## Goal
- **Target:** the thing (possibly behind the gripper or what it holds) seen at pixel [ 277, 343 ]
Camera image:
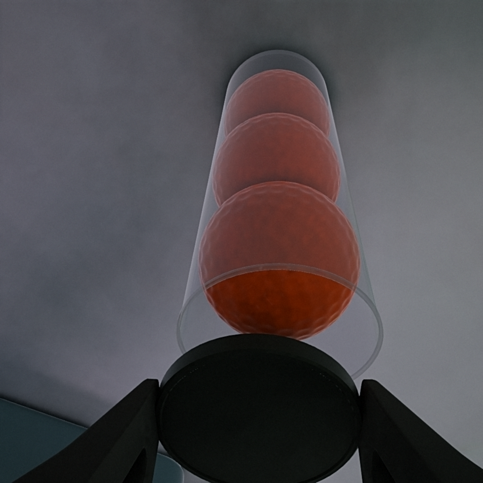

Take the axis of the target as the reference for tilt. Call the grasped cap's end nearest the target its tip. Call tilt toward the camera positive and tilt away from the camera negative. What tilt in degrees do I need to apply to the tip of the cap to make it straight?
+9.9°
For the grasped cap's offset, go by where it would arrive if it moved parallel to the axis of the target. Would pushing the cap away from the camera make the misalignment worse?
Yes
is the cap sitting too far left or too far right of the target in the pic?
too far left
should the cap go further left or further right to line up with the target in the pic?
further right
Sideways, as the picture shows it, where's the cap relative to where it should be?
Too far left
